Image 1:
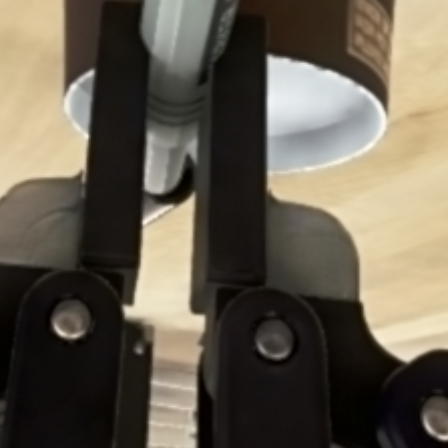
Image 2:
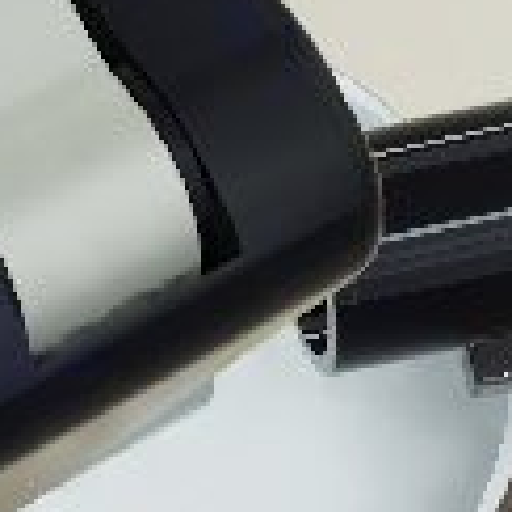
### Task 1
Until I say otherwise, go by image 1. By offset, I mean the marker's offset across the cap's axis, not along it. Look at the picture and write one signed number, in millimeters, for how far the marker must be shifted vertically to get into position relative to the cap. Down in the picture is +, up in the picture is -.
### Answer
-3 mm

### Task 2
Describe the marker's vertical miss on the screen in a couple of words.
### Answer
Too far down

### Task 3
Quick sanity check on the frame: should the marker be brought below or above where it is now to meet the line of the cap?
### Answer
Above

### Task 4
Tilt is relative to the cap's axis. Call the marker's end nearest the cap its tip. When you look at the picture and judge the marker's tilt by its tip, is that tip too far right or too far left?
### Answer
The tip is too far right.

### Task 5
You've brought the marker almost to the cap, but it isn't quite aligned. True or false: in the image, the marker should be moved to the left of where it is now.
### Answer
False

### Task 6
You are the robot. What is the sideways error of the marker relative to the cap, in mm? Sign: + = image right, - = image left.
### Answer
-7 mm

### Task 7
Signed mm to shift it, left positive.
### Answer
-7 mm

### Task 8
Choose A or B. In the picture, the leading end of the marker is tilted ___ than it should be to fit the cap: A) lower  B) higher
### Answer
A

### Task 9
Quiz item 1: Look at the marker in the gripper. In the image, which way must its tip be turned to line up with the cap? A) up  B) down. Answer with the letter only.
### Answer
A

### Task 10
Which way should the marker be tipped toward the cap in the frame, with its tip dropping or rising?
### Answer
rising
